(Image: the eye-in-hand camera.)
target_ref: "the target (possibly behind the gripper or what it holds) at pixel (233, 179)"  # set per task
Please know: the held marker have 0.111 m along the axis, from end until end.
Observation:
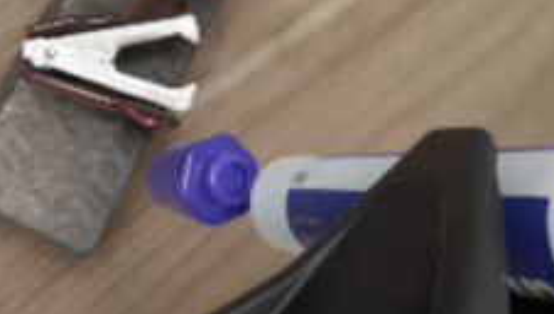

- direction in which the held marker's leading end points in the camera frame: [-0.41, 0.18, 0.89]

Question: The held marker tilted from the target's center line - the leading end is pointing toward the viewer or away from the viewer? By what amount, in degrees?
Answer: away, 5°
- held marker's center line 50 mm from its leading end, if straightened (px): (471, 214)
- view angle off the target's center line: 27°
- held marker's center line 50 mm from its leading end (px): (445, 213)
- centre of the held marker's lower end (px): (290, 202)

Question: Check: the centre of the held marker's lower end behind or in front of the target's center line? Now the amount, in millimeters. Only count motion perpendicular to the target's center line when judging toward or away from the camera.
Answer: behind, 5.6 mm

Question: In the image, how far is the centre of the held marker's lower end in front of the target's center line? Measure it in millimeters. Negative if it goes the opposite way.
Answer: -5.6
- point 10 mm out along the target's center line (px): (257, 179)

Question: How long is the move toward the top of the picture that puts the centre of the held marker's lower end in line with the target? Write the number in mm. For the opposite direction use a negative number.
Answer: +4.1

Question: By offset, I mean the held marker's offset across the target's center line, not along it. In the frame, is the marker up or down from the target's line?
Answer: It's down from the line in the frame.
